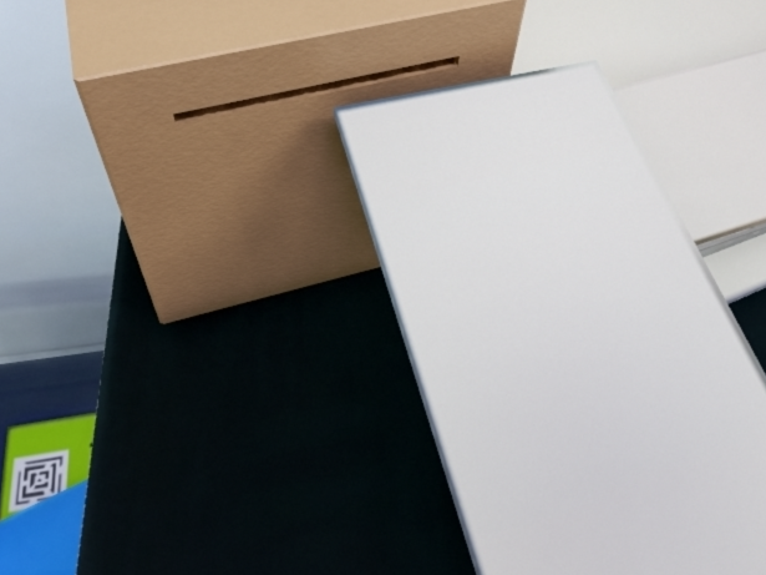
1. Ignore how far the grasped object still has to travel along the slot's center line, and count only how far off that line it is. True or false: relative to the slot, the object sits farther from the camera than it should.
True

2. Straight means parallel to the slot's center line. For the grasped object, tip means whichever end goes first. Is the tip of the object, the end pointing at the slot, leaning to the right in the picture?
Yes

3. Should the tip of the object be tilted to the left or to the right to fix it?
The tip should be tilted to the left.

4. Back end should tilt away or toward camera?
toward

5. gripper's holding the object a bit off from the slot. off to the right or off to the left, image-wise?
to the right

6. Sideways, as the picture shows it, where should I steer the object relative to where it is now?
Further left
